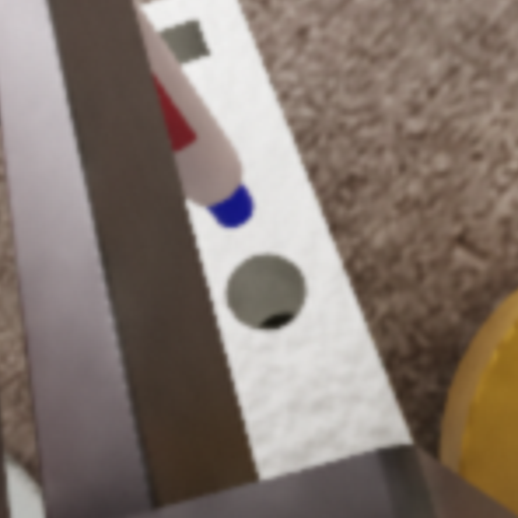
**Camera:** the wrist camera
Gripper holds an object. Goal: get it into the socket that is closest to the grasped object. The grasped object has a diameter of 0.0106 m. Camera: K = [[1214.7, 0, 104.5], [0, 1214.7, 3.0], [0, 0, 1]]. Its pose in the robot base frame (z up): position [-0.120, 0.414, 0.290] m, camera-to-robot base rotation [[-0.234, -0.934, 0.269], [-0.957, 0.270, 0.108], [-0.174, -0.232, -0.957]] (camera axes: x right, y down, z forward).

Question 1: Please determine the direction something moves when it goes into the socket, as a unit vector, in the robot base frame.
[-0.39, 0.00, -0.92]
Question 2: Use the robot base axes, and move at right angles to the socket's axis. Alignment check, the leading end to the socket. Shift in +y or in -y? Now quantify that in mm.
0.1 mm +y
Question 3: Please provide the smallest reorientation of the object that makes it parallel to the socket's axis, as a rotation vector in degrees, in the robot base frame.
[11, -14, -5]
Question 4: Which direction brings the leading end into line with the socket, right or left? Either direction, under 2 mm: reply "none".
none
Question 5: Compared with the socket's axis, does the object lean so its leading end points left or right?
Right
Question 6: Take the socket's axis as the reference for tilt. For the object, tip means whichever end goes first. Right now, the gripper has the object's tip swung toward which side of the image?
Right
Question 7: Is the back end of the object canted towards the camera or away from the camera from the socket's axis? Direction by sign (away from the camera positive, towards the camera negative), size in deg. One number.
16
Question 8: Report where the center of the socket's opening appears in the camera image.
x=265, y=291
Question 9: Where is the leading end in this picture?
x=237, y=213
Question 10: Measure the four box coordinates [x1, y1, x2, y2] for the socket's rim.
[225, 253, 306, 330]
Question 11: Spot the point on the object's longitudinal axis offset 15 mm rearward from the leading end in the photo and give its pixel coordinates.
x=194, y=152
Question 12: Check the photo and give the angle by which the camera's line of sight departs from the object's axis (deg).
45
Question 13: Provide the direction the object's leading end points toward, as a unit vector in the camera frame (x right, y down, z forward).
[0.47, 0.68, 0.56]
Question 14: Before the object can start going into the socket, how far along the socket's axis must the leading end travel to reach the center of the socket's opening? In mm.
30.2 mm
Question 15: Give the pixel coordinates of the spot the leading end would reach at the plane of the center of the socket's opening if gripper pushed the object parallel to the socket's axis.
x=266, y=292
